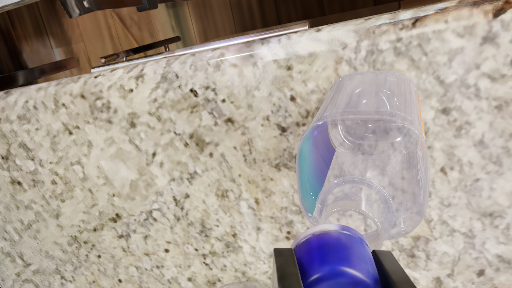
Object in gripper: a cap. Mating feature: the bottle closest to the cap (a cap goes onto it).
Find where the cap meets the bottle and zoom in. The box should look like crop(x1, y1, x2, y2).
crop(240, 108, 420, 288)
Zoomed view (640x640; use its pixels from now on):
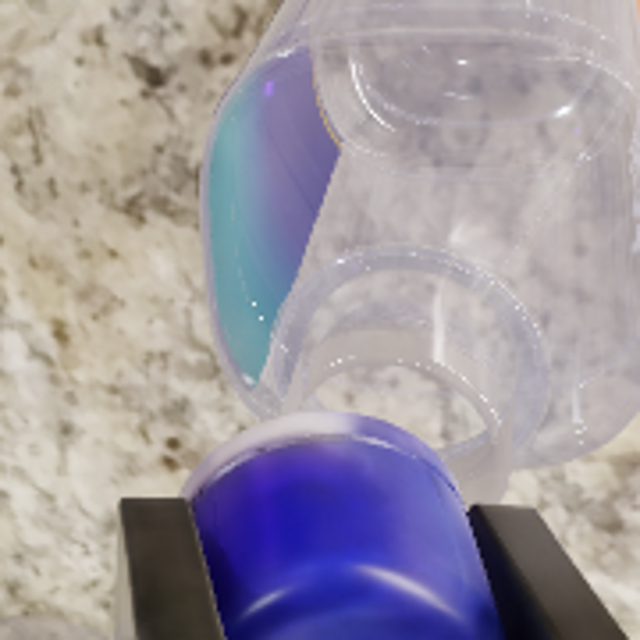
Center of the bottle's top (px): (391, 453)
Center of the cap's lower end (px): (315, 527)
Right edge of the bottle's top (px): (510, 483)
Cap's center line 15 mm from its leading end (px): (338, 632)
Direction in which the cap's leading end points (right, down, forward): [0.00, -0.45, 0.89]
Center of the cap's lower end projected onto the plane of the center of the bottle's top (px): (328, 476)
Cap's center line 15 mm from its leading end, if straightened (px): (293, 615)
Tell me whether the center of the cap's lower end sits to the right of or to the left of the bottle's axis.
Left
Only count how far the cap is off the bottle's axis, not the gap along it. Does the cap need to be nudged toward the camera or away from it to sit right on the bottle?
Toward it
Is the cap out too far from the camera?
Yes
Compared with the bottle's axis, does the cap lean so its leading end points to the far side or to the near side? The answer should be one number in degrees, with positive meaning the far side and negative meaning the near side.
-4
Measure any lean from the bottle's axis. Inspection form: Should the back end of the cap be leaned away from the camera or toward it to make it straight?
The back end should be leaned 4° toward the camera.
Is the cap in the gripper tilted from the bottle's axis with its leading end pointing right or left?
Left
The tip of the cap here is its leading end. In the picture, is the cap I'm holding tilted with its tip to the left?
Yes
